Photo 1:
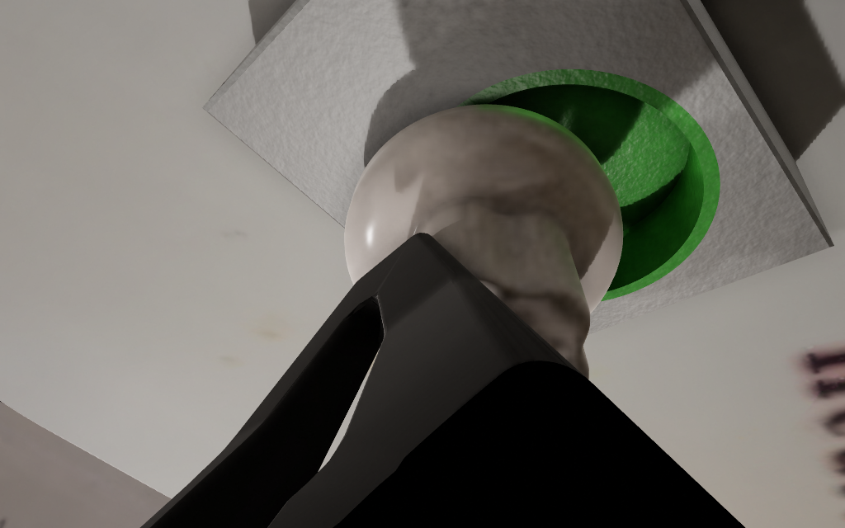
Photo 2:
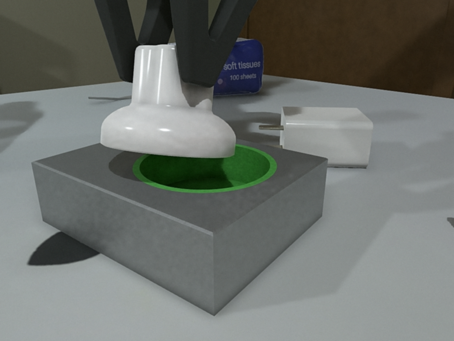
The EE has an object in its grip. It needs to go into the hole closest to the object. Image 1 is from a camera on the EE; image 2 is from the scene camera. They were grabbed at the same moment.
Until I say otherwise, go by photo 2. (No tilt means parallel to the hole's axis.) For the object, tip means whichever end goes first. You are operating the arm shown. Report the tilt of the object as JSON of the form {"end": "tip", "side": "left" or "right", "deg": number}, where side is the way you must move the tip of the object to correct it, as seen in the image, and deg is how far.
{"end": "tip", "side": "right", "deg": 7.1}
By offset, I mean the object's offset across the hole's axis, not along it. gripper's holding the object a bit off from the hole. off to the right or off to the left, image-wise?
to the left
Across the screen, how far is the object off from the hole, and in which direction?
13.9 mm to the left
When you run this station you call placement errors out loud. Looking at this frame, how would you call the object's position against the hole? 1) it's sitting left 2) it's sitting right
1
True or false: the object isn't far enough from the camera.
True
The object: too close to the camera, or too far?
Too close
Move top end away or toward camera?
toward
